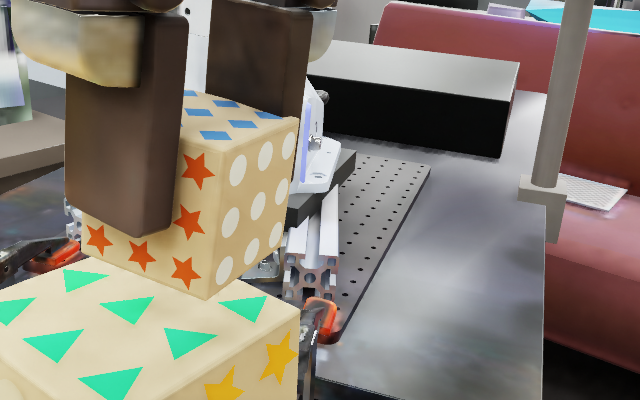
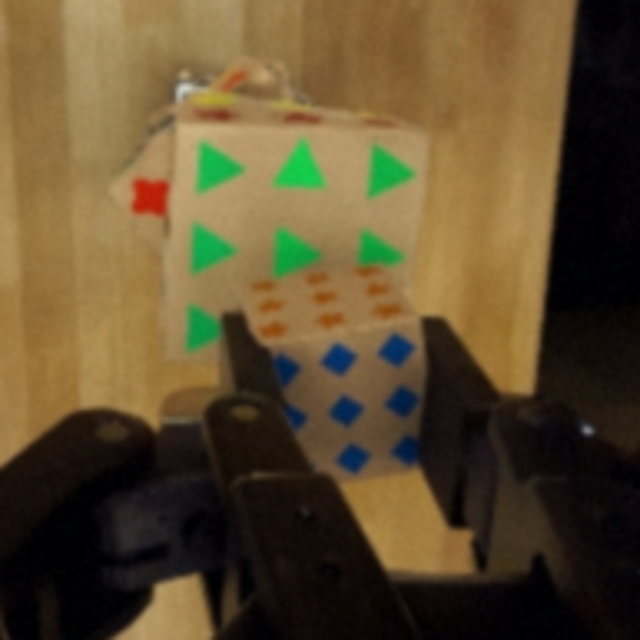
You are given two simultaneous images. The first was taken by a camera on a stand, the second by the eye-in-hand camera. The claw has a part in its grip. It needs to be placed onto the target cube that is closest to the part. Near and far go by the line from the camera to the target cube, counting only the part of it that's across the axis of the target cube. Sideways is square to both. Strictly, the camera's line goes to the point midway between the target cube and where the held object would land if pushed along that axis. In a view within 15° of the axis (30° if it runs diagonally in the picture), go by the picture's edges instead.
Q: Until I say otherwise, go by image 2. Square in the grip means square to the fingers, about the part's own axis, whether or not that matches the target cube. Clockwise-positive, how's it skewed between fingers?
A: -11°
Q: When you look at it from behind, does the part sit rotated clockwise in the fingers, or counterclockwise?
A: counterclockwise
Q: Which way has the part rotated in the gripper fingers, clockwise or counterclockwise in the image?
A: Counterclockwise
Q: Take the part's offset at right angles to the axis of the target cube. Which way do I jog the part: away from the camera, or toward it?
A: toward
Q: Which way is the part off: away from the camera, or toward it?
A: away
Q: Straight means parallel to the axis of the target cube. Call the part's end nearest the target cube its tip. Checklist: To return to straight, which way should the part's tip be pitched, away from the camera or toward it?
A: The tip should be pitched 4° away from the camera.
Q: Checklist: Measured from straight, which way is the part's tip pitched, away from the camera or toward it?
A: The tip is pitched 4° toward the camera.
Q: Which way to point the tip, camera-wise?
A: Away from the camera.
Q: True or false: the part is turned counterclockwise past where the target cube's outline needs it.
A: True
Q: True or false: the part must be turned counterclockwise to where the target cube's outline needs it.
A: False
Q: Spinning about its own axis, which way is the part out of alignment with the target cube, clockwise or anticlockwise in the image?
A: It's out anticlockwise.
